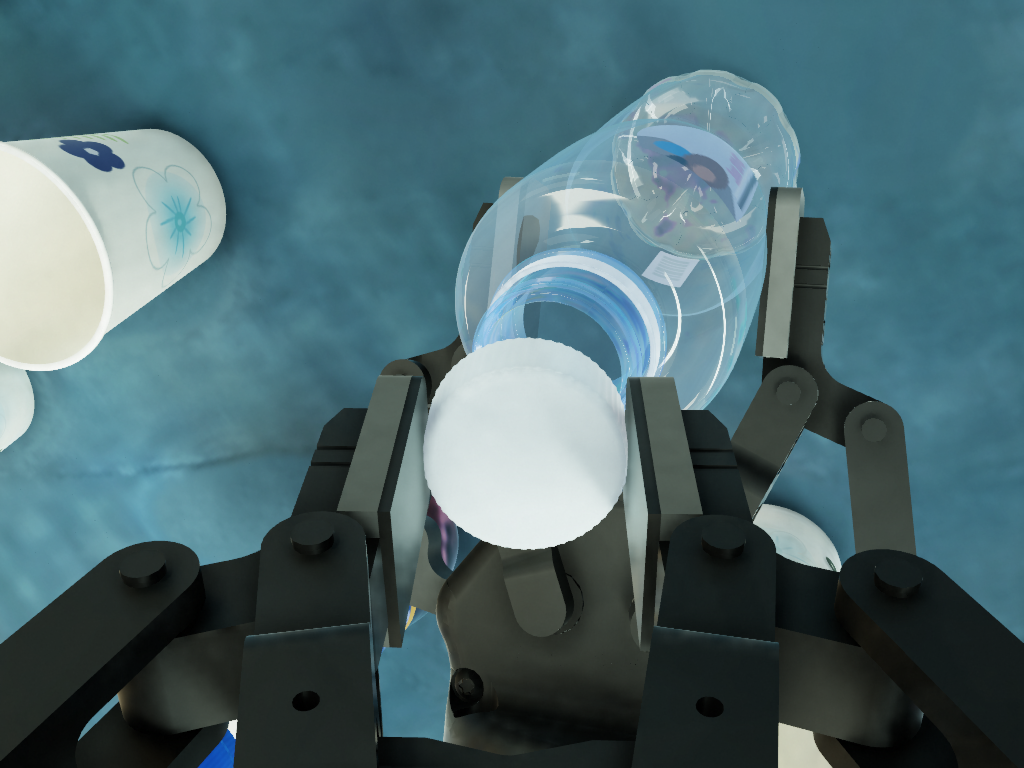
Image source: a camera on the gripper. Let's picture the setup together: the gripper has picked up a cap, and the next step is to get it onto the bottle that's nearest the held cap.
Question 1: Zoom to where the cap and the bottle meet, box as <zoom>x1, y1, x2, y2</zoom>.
<zoom>340, 160, 750, 570</zoom>
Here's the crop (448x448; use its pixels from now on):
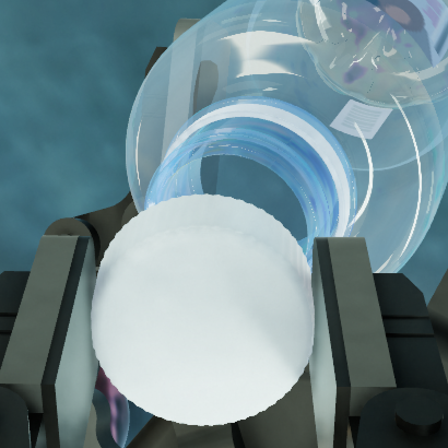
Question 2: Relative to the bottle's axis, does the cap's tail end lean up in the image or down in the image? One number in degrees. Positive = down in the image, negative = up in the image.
1
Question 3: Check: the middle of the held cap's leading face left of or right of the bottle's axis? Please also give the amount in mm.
left, 0.4 mm
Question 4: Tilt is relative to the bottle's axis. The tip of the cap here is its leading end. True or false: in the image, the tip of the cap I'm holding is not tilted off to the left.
False
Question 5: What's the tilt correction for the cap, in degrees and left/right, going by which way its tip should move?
15° right
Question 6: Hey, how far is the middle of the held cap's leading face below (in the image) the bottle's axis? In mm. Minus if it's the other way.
5.6
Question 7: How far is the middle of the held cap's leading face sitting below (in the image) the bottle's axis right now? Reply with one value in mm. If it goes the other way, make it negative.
5.6
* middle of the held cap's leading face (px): (204, 294)
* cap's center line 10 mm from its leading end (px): (202, 326)
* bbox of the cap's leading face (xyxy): [96, 193, 313, 387]
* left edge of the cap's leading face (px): (96, 292)
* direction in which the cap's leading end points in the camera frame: [0.04, -0.41, 0.91]
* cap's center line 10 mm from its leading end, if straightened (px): (183, 323)
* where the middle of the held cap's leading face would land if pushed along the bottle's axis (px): (226, 263)
